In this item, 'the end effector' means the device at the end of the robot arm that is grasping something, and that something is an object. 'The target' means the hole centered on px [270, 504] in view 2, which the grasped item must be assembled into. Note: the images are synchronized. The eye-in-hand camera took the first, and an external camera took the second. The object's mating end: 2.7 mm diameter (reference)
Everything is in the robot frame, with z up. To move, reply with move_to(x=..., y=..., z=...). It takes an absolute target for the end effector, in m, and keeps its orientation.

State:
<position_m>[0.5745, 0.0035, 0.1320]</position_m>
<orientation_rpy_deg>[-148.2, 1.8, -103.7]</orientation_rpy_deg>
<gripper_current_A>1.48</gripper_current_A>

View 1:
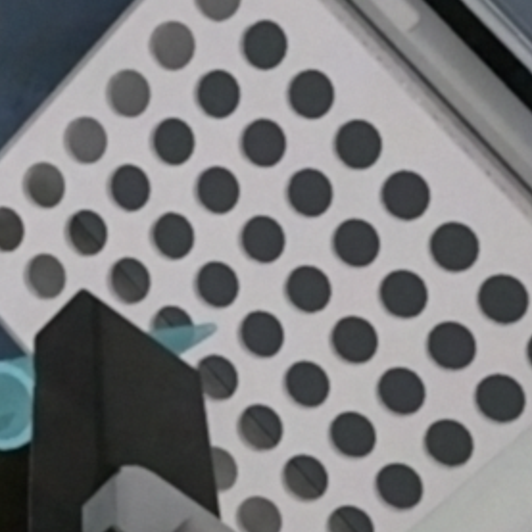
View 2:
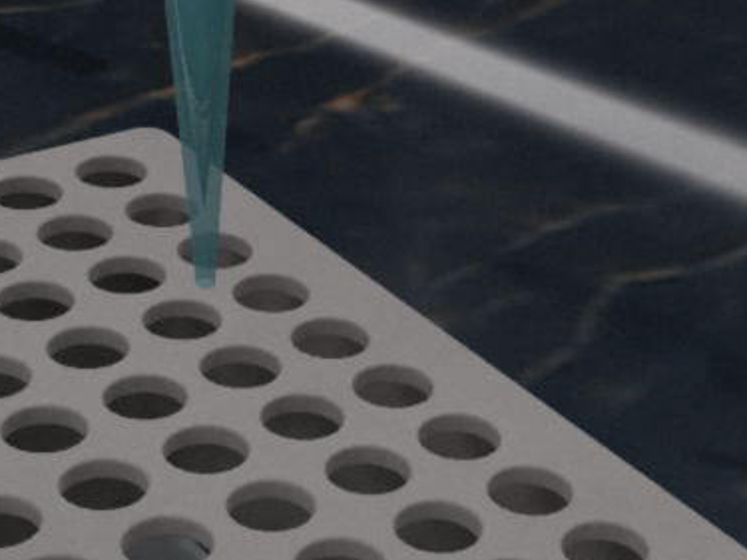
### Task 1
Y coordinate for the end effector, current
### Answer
0.0035
